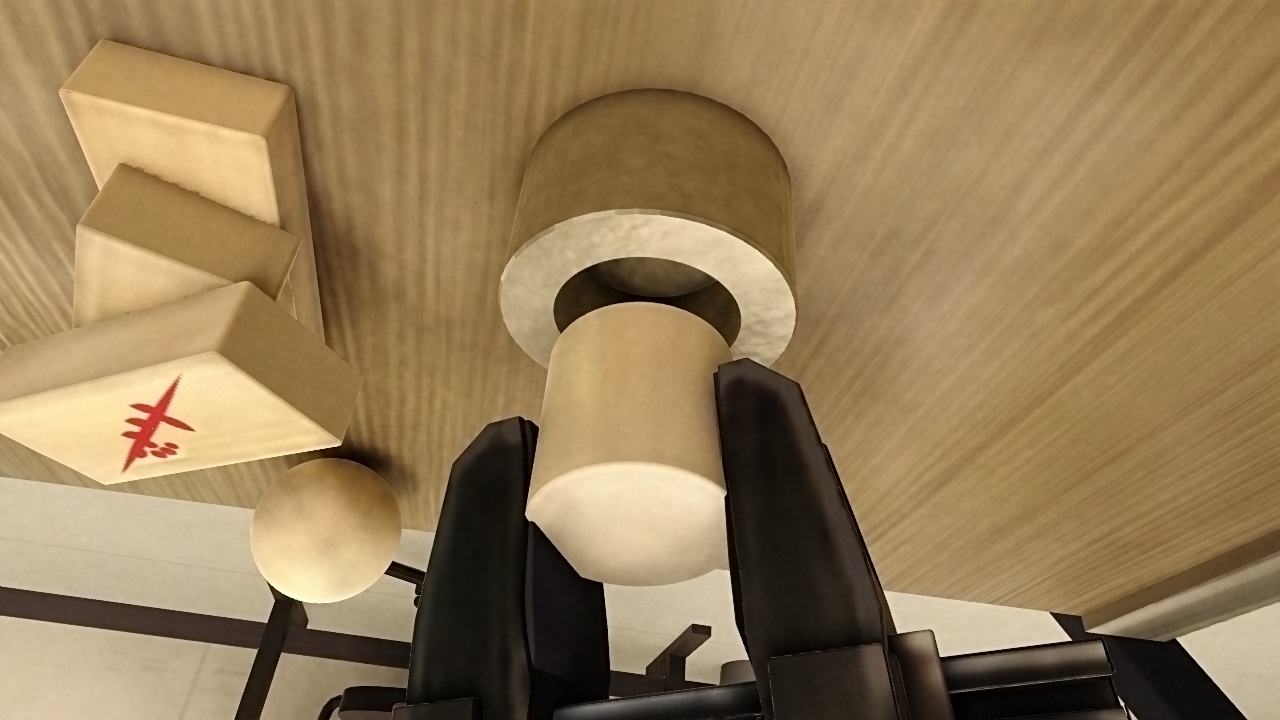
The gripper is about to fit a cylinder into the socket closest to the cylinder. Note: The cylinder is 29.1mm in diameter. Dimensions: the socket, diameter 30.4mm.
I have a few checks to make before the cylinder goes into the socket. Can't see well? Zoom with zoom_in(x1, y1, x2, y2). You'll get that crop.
zoom_in(380, 140, 860, 620)
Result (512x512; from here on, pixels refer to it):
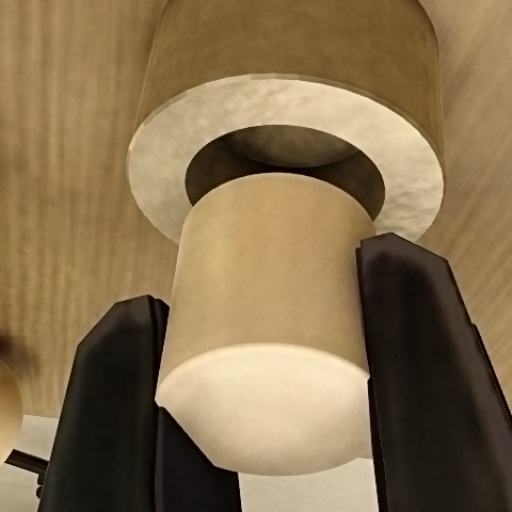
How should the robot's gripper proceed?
Tilt the cylinder's back end 10° away from the camera, pivoting on its leading end. Shift the cylinder 0.0022 m toward the camera. Then guide it straight in.
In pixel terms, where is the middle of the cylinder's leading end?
(279, 245)
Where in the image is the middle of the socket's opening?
(284, 193)
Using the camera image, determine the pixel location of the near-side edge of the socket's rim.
(290, 125)
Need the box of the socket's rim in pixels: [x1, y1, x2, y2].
[184, 124, 385, 249]
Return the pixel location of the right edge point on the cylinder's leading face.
(376, 252)
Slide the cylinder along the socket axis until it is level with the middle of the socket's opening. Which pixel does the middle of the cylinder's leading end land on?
(283, 201)
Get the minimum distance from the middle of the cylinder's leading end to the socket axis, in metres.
0.0022 m
